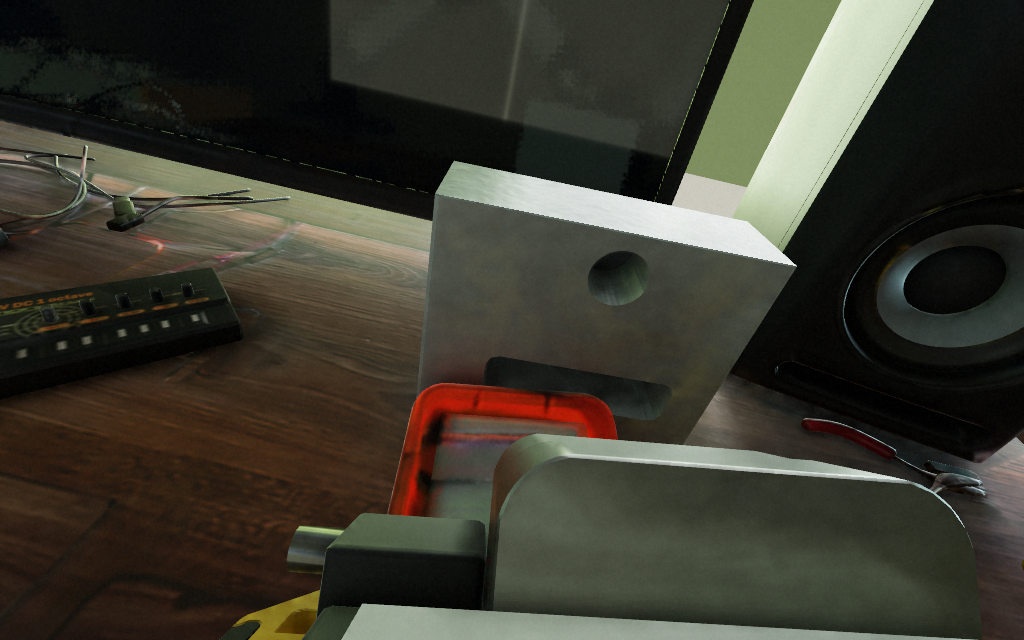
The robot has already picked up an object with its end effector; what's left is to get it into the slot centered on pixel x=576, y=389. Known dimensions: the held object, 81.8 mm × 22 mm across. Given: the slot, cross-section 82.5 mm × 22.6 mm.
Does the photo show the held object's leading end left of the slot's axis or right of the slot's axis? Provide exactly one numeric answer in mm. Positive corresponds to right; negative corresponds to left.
-27.4

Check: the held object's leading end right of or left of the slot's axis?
left

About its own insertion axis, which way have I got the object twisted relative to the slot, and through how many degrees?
Counterclockwise, through 5.7 degrees.

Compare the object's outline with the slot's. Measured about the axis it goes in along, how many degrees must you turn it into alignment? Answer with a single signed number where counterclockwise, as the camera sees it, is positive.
-5.7 degrees

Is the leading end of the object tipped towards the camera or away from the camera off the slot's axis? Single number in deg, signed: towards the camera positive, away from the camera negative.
8.7

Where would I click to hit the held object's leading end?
(513, 398)

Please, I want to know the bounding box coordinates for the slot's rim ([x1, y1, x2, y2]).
[479, 354, 676, 422]

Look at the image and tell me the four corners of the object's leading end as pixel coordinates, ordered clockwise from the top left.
(434, 379), (595, 391), (586, 416), (435, 406)

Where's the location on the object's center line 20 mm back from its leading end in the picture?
(512, 439)

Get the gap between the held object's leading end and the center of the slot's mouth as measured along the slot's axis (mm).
5.0 mm

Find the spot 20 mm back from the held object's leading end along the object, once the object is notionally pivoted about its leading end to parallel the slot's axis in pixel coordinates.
(511, 435)

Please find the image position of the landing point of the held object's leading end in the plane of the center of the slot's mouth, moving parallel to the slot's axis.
(514, 390)

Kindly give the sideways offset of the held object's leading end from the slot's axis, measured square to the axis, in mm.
27.4 mm
